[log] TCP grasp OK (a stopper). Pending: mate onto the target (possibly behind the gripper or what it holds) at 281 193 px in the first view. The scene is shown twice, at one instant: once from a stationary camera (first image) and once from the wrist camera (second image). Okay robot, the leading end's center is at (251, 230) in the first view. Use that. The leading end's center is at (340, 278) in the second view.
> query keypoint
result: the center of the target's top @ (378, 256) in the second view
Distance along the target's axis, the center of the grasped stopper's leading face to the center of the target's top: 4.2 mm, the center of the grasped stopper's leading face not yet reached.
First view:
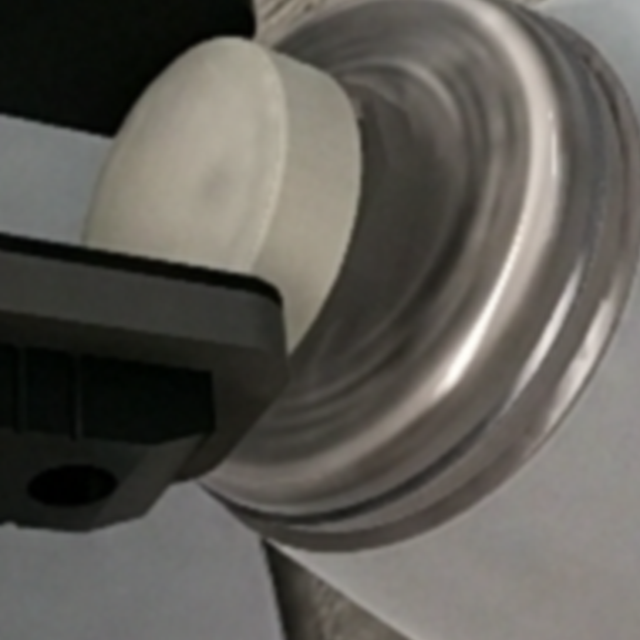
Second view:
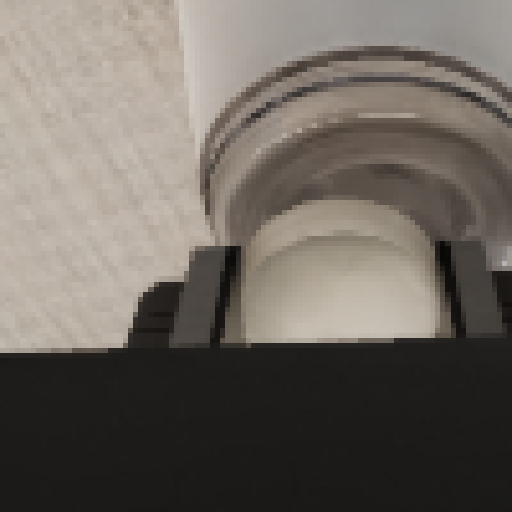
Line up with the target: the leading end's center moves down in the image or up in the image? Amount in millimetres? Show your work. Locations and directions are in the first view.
Leading end at (251, 230), target at (281, 193)
Gap along the axis ≈ 4.2 mm
Pushed straight on, it lands at (283, 248)
Its miss has a component of 46.3 px down in the image
Scale that way ≈ 11.28 px/mm
Offset = 46.3 / 11.28 = 4.1 mm
=> Up, 4.1 mm
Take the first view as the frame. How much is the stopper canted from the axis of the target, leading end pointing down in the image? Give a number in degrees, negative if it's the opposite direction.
-9
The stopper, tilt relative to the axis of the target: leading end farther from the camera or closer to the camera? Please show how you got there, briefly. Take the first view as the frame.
If it were straight, the stopper would be seen about 51° from end-on
It's seen about 59° from end-on
Its rear end leans 59 - 51 = 8° farther from the camera, so its leading end points closer to the camera
=> Closer
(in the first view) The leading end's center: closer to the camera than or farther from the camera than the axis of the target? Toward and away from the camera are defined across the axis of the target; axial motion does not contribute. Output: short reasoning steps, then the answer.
The first view: leading end at (251, 230), target at (281, 193)
The second view: leading end at (340, 278), target at (378, 256)
Let g be the gap along the axis, d the offset away from the first view's camera, and s the offset downward in the first view
s ≈ 4.1 mm
In the first view it looks 0.5 mm out along the axis: 0.78 g + 0.63 d - 0.01 s = 0.5
In the second view it looks 3.0 mm out along the axis: 0.77 g - 0.41 d - 0.49 s = 3.0
Solving: g = 4.2 mm, d = -4.3 mm
=> Closer
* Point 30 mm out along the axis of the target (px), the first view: (30, 40)
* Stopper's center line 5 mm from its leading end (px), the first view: (203, 213)
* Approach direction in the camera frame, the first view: [0.56, 0.43, 0.71]
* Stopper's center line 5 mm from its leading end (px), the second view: (340, 299)
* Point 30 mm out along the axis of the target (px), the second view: (387, 421)
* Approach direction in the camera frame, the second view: [-0.06, -0.74, 0.67]
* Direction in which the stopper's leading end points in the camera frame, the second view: [-0.05, -0.59, 0.81]
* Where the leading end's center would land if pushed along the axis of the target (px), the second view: (339, 257)
